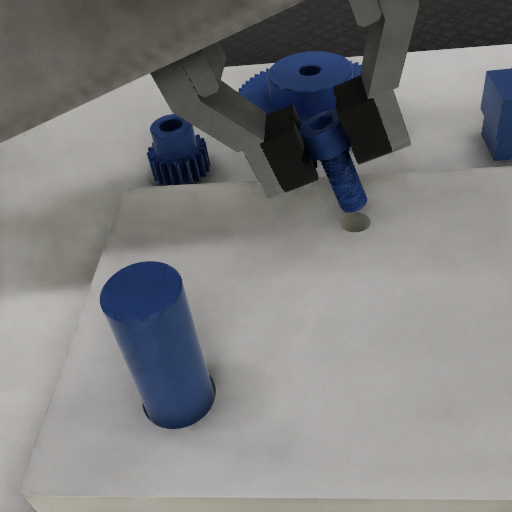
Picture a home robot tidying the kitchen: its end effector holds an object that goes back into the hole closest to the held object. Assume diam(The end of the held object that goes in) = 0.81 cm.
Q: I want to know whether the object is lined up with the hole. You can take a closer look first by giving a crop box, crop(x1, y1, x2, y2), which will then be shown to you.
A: crop(290, 110, 430, 250)
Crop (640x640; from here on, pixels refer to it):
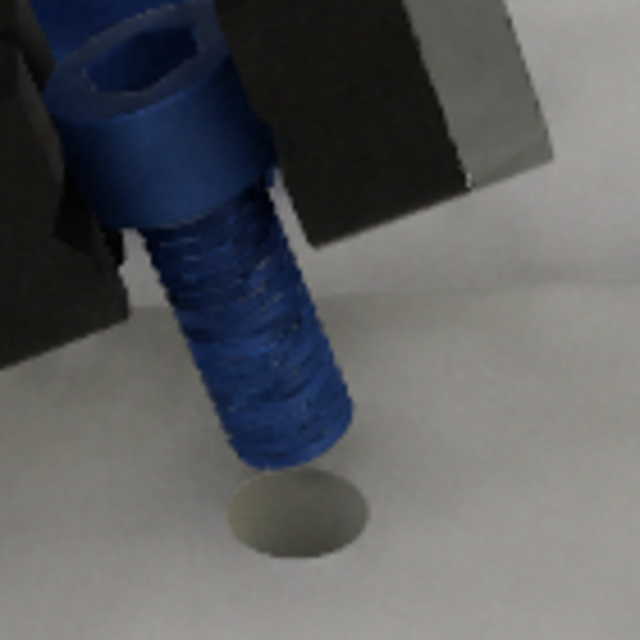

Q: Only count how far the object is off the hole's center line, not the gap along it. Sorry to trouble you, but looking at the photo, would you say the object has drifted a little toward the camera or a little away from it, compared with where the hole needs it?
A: away

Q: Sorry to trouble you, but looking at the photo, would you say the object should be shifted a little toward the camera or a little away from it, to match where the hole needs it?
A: toward

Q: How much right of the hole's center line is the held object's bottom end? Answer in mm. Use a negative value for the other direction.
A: -0.2

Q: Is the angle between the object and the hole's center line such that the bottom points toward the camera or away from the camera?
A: toward

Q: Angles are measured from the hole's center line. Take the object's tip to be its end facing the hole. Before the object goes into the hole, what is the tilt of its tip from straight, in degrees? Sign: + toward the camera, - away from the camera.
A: +5°

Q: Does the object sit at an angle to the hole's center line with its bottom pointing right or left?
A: right

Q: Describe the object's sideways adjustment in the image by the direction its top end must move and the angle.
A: Right, 19°

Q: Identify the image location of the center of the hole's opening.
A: (297, 510)

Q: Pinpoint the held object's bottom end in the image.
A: (293, 429)

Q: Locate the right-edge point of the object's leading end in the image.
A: (356, 411)

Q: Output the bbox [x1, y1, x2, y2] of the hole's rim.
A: [228, 466, 367, 556]

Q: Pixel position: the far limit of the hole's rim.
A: (297, 466)

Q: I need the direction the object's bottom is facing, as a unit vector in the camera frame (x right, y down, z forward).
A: [0.41, 0.73, 0.54]

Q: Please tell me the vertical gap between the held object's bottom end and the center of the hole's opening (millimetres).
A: 4.6

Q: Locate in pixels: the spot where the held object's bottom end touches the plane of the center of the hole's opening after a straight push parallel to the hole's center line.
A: (293, 484)

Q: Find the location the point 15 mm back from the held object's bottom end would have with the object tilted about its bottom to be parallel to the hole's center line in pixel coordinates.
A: (293, 234)

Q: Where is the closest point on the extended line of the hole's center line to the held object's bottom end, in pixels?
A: (297, 455)
